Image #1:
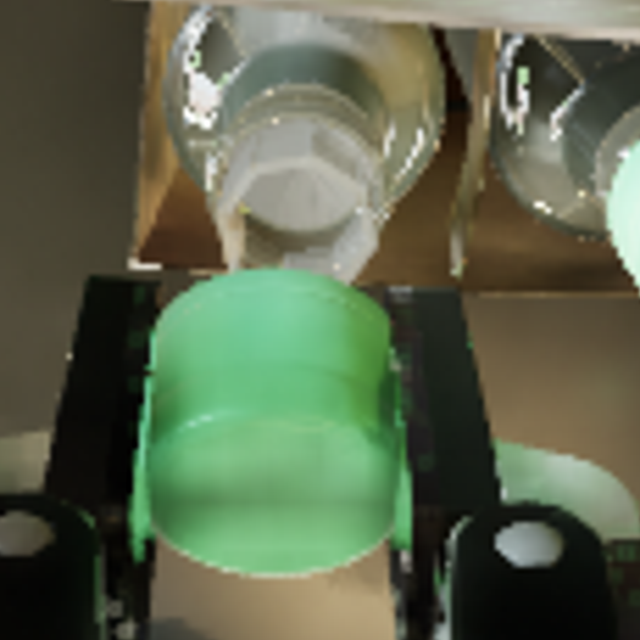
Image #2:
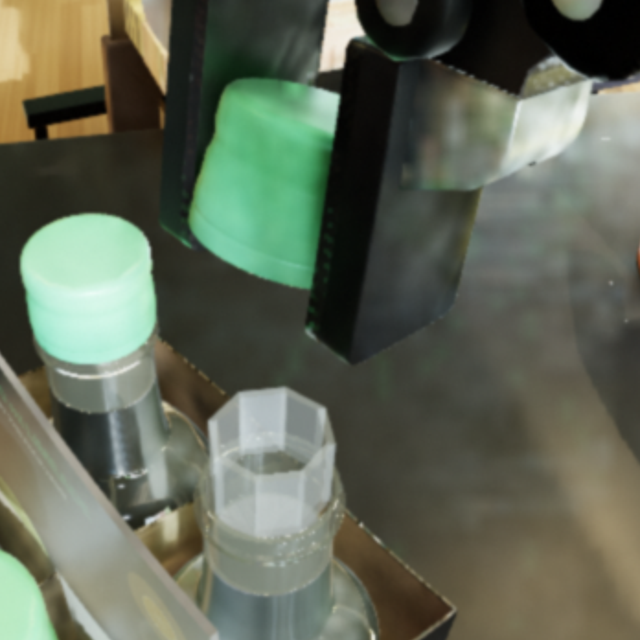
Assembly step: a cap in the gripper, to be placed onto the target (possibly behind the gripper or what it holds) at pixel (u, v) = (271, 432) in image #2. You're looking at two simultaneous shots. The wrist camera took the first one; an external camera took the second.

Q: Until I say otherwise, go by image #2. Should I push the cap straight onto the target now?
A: Not yet. Swing the cap's back end 15 deg left and 16 deg to the near side, pivoting on its leading end. Then push it straight on.

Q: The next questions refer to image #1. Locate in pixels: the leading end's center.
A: (275, 357)

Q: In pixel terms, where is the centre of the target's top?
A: (297, 230)

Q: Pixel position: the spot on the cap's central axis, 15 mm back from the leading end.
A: (272, 474)

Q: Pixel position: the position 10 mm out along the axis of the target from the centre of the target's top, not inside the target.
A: (295, 258)

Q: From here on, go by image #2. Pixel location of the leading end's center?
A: (282, 244)

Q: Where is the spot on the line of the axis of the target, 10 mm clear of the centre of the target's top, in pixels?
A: (272, 389)

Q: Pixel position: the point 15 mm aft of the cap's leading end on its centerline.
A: (316, 136)

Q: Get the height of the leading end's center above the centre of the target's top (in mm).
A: 38.4 mm

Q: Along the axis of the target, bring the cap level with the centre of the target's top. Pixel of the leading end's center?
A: (277, 438)

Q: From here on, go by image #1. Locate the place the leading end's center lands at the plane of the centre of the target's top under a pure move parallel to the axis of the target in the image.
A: (285, 229)
